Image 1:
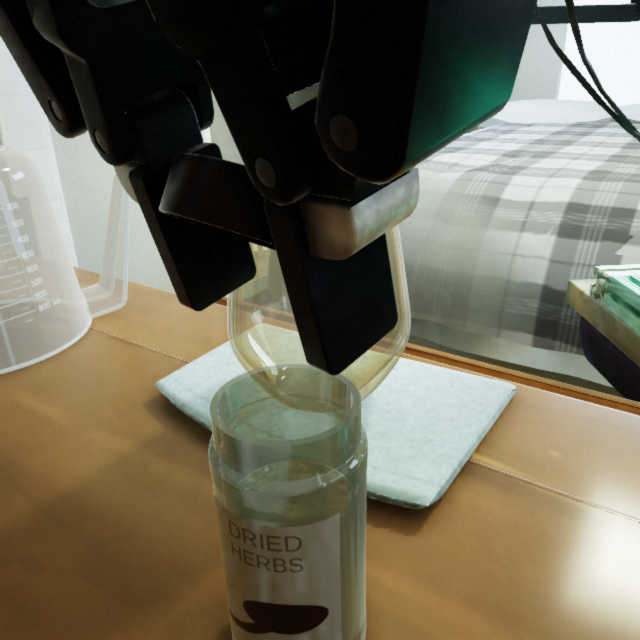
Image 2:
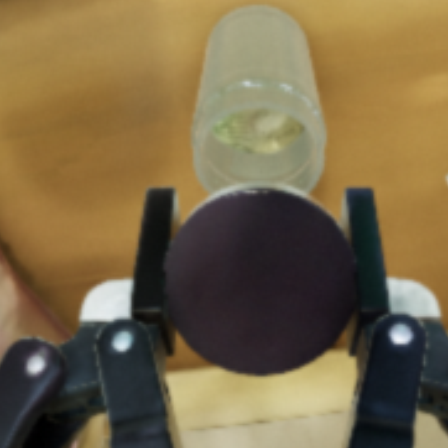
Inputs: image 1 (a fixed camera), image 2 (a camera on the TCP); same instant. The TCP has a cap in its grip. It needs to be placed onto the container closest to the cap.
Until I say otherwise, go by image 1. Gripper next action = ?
Tilt the cap's back end 20.8° to the left and 17.9° nearer to the camera, pivoting on its leading end. Shift the cap 3.8 mm to the right and 3.1 mm further from the camera. Then slide it straight on.
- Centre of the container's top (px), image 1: [285, 400]
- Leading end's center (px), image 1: [259, 242]
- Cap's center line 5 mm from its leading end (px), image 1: [265, 220]
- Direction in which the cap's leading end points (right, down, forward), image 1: [-0.30, 0.95, 0.07]
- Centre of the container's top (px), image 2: [258, 160]
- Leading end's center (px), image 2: [260, 272]
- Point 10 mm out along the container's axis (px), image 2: [259, 179]
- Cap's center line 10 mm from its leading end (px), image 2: [260, 284]
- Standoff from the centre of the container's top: 42.6 mm
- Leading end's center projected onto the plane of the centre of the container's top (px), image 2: [259, 174]
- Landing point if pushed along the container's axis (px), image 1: [271, 408]

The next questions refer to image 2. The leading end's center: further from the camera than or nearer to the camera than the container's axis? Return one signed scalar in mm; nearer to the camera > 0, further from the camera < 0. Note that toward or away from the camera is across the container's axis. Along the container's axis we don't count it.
-4.9

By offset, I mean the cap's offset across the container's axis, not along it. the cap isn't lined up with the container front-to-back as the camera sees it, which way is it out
back, away from the camera
